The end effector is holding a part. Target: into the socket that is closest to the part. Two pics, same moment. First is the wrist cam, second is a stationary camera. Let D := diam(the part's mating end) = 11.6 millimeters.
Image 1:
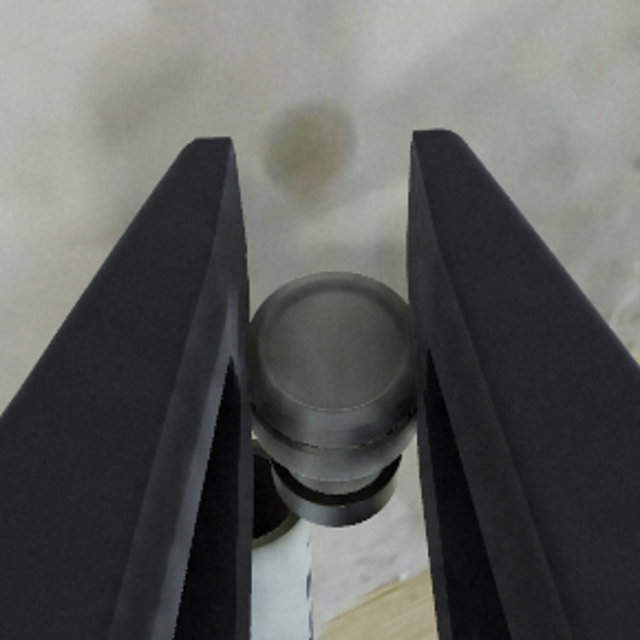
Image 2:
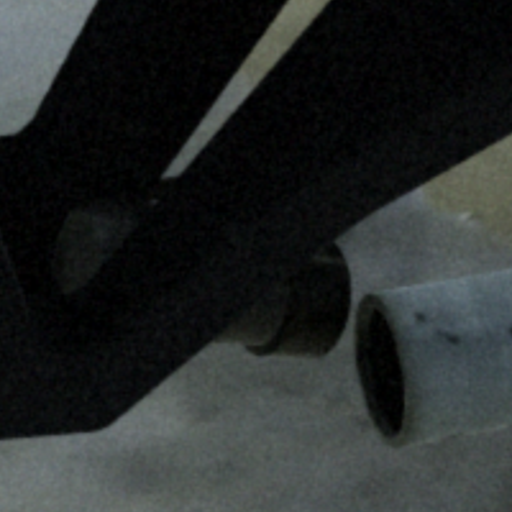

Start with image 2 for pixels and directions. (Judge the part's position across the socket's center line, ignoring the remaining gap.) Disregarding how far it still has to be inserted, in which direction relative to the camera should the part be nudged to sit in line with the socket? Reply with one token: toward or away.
toward
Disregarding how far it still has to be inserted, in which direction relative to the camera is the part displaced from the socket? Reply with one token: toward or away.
away
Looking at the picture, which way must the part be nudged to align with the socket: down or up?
Down
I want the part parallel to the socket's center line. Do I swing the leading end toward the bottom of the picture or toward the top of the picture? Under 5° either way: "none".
up
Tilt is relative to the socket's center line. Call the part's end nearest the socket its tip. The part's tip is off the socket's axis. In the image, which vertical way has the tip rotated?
Down
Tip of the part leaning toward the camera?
No
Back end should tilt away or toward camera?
away
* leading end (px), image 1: (336, 468)
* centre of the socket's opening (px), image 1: (231, 491)
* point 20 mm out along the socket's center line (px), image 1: (216, 326)
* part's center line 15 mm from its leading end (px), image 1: (335, 400)
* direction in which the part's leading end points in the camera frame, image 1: [-0.04, 0.51, 0.86]
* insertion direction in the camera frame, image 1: [-0.04, 0.79, 0.61]
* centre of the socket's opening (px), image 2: (379, 372)
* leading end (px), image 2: (318, 298)
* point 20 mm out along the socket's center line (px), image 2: (167, 411)
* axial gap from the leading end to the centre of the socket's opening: 2.8 mm
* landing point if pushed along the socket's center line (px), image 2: (346, 294)
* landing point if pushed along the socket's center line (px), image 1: (336, 488)
